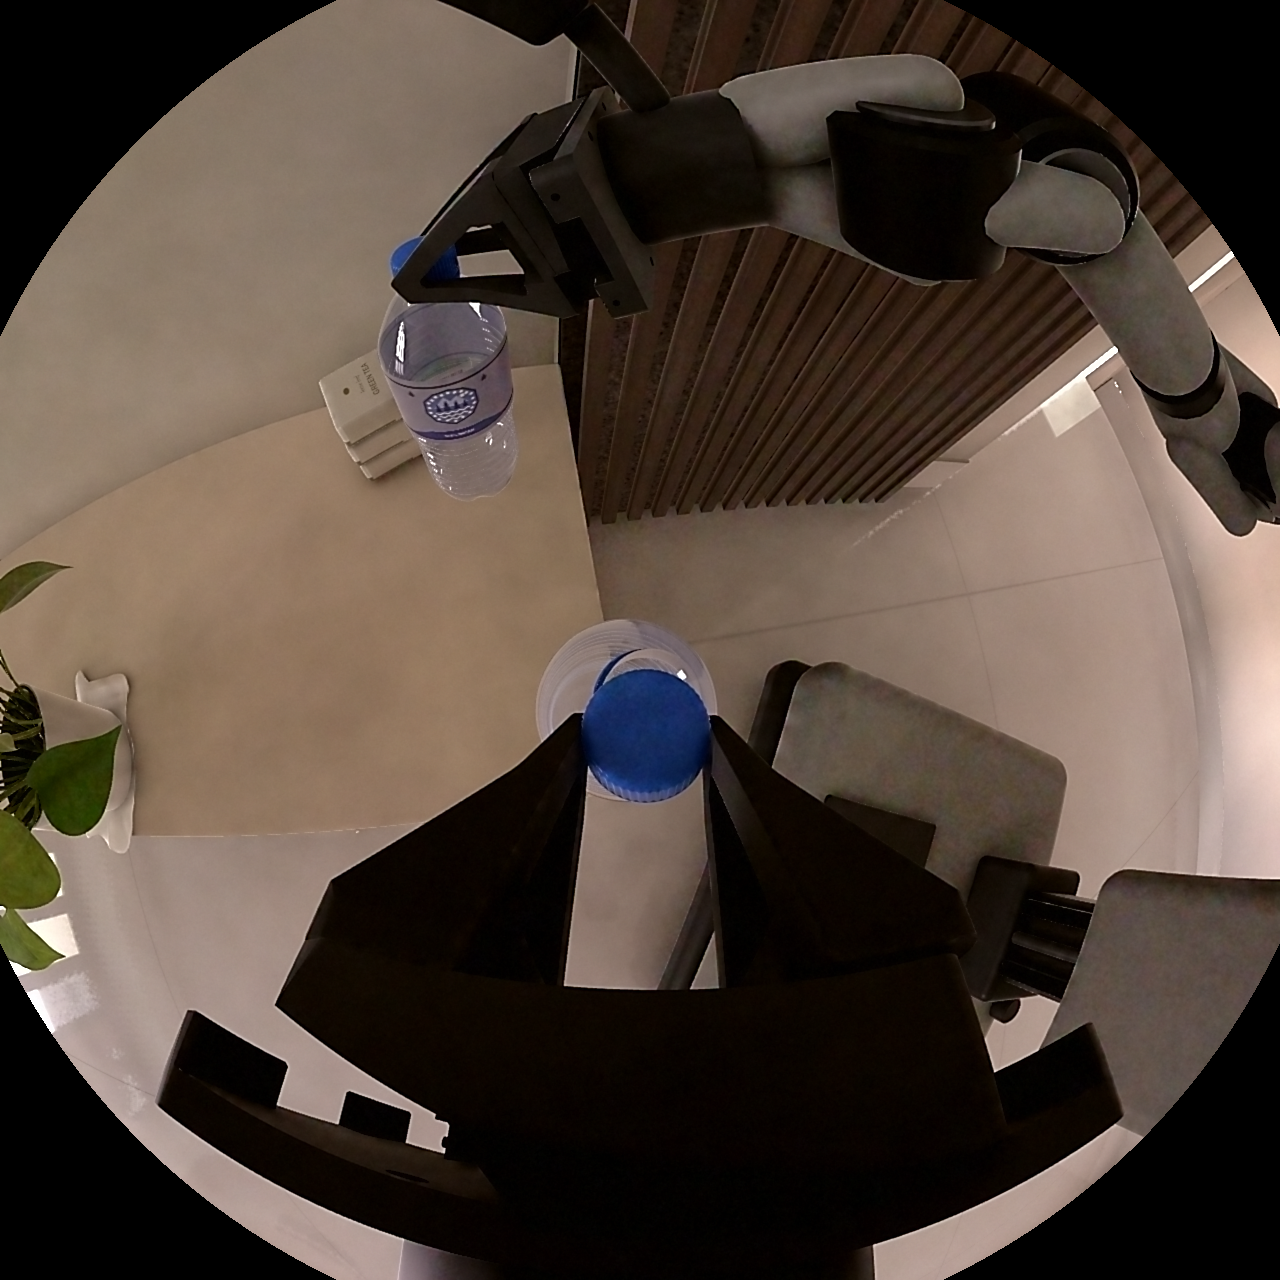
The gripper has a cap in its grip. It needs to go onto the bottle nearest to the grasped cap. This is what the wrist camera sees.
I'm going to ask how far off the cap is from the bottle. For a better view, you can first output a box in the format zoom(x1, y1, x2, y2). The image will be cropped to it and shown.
zoom(540, 590, 820, 870)
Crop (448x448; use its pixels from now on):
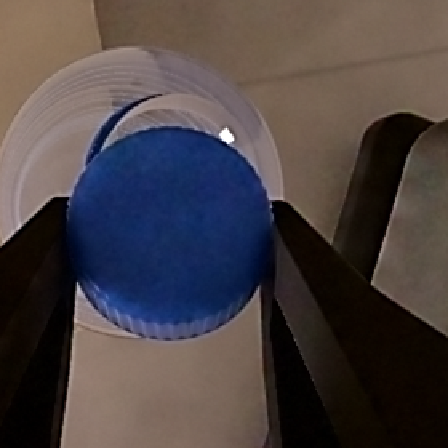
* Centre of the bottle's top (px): x=180, y=172
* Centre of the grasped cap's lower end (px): x=169, y=244
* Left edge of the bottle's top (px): x=100, y=171
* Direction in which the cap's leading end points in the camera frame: [0.01, 0.46, 0.89]
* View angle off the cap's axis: 15°
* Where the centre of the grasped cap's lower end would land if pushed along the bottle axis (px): x=162, y=243
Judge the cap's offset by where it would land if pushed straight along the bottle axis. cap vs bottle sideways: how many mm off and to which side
3.0 mm, left
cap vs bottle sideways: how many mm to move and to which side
3.0 mm, right
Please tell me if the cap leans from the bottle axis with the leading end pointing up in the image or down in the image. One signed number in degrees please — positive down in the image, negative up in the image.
16
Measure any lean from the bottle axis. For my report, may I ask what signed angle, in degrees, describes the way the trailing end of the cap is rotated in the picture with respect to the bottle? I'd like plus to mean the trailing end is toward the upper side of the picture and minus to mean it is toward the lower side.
+16°
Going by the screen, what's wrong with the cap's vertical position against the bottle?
It's low
